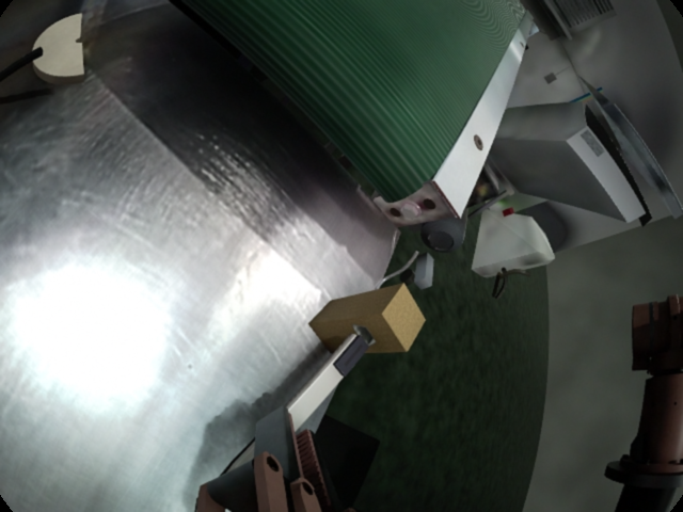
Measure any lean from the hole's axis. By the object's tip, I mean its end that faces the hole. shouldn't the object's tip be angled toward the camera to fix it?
no
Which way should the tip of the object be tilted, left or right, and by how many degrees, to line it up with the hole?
Left, 2 degrees
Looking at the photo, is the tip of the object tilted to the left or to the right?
To the right.
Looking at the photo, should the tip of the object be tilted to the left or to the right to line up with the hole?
To the left.
